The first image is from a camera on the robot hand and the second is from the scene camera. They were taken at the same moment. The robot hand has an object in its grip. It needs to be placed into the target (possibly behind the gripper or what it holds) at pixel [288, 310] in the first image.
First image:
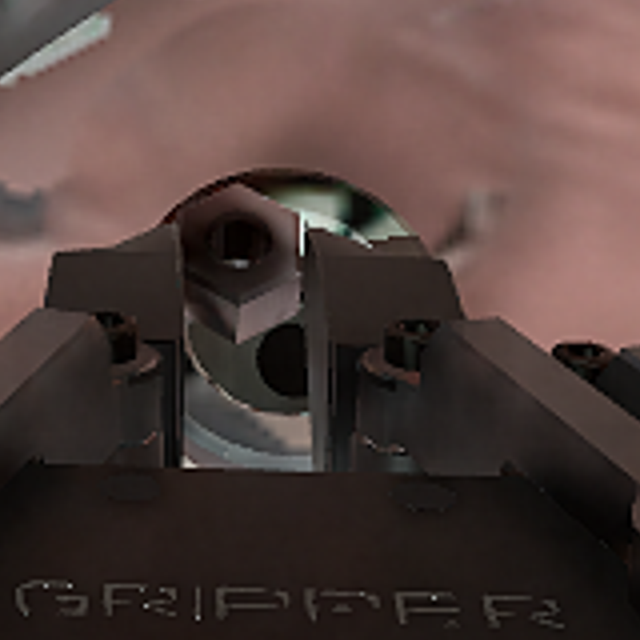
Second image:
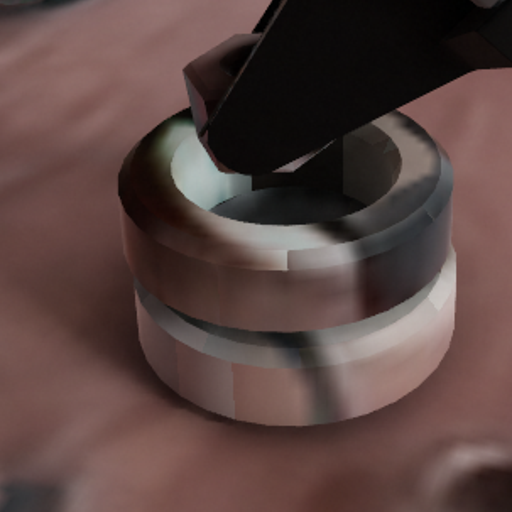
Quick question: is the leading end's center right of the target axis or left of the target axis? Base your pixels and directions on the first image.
Left

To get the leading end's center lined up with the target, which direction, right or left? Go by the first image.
Right

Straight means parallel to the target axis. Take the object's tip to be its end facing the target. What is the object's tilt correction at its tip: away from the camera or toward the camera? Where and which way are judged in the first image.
The tip needs 8° away from the camera.

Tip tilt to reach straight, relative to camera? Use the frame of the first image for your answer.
8° away from the camera.

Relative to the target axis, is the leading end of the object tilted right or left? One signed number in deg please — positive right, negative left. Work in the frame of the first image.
+1
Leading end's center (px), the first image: (235, 284)
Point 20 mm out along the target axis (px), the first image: (298, 242)
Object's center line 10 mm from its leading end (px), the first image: (238, 239)
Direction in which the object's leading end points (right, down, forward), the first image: [0.03, 0.63, 0.78]
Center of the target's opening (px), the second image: (287, 162)
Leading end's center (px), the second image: (271, 142)
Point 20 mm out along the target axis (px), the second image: (283, 1)
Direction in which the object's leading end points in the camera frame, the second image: [0.10, 0.85, 0.52]
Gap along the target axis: 6.4 mm
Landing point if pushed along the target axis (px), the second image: (272, 191)
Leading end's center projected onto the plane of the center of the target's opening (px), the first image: (234, 305)
